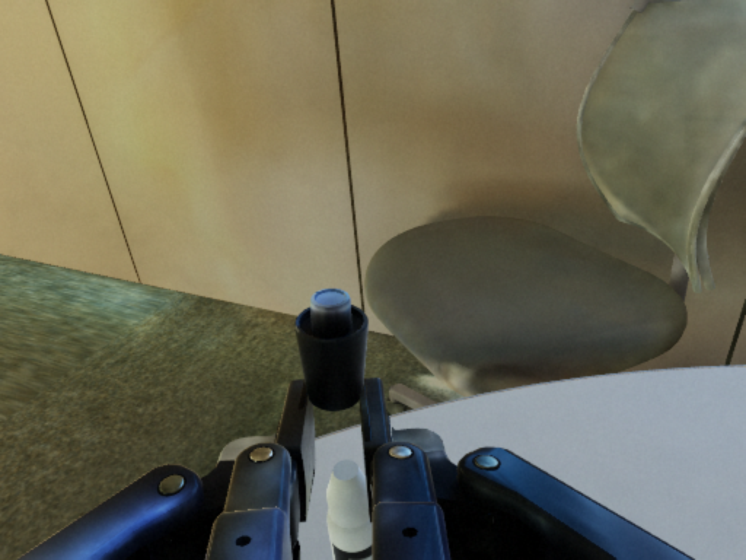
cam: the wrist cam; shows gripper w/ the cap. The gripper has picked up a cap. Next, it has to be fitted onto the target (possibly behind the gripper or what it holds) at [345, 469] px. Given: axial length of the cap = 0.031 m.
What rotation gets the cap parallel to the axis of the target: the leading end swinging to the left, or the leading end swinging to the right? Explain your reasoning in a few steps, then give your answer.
Leading end at (335, 393)
30 mm back along its center line: (330, 298)
If it were straight, that would be at (321, 302)
The difference has a component of 9.0 px to the right
At about 4.01 px/mm, that's 9.0 / 4.01 = 2.2 mm
Its rear end leans asin(2.2 / 30) = 4° that way, so its leading end points to the left
So: Right
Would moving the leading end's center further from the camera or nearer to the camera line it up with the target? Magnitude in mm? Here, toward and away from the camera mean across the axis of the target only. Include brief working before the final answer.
Leading end at (335, 393), target at (345, 469)
Gap along the axis ≈ 32.9 mm
Pushed straight on, it lands at (347, 474)
Its miss has a component of 4.9 px nearer to the camera
Scale that way ≈ 2.58 px/mm
Offset = 4.9 / 2.58 = 1.9 mm
So: Further, 1.9 mm
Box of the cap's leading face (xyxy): [307, 375, 363, 412]
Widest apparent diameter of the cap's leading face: 56 px
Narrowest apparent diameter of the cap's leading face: 36 px
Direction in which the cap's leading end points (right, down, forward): [0.01, 0.88, 0.47]
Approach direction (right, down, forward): [0.08, 0.86, 0.51]
